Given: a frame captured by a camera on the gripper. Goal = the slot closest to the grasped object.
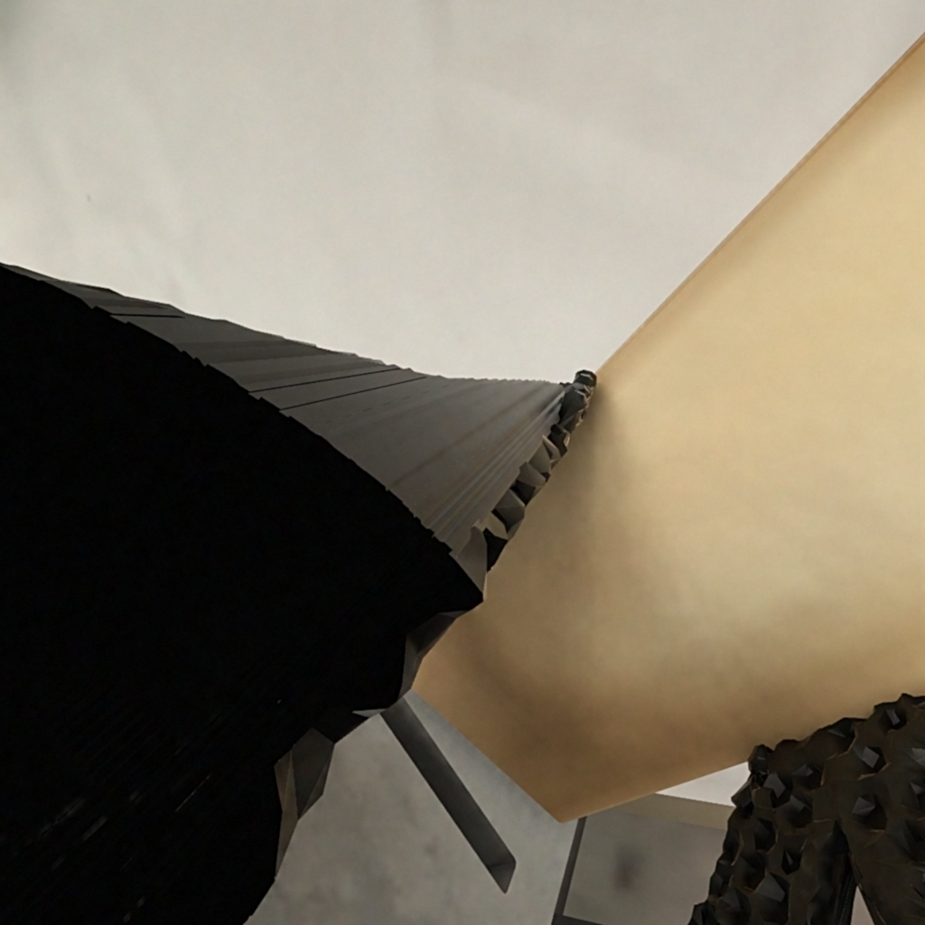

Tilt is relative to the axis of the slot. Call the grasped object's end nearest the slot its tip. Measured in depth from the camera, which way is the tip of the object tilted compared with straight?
Away from the camera

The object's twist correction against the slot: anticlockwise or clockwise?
The twist correction is clockwise.

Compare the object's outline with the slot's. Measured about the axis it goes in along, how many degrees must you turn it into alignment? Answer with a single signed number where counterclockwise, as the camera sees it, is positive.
-7 degrees

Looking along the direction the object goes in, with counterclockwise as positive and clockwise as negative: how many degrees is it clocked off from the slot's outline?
7°

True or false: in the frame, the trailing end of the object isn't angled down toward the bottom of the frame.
True

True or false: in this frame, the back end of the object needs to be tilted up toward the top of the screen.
False

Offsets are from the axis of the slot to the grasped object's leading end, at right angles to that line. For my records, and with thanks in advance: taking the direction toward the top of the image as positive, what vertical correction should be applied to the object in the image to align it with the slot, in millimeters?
-6 mm

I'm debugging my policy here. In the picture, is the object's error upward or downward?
Upward
